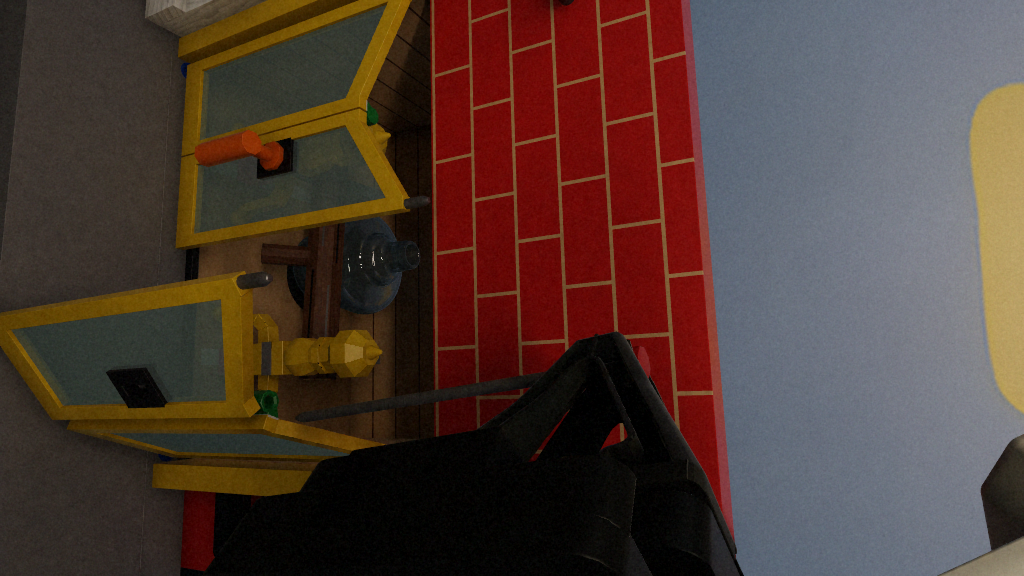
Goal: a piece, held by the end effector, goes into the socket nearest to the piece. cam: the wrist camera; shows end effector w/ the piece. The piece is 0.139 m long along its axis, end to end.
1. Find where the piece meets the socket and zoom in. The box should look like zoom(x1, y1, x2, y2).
zoom(230, 350, 360, 480)
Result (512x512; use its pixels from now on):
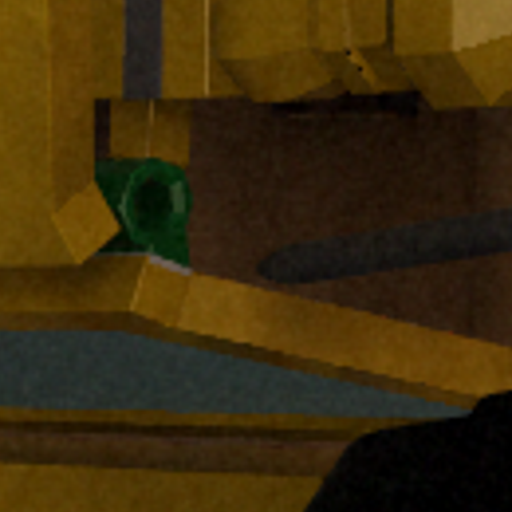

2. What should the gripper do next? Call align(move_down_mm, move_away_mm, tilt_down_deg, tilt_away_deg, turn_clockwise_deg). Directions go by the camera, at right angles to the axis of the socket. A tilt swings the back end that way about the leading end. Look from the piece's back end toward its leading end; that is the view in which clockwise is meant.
align(-6.5, 1.0, 6, 3, 0)

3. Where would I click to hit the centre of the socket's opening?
(158, 203)

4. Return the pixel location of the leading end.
(262, 269)

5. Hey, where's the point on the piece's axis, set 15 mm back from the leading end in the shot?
(372, 251)

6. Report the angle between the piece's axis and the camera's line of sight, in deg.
41

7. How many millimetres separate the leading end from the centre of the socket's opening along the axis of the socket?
15.7 mm

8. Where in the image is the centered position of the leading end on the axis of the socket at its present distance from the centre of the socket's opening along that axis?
(273, 201)

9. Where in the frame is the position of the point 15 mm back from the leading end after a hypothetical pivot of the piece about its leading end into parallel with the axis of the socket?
(379, 268)

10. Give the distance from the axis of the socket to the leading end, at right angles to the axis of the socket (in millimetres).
6.5
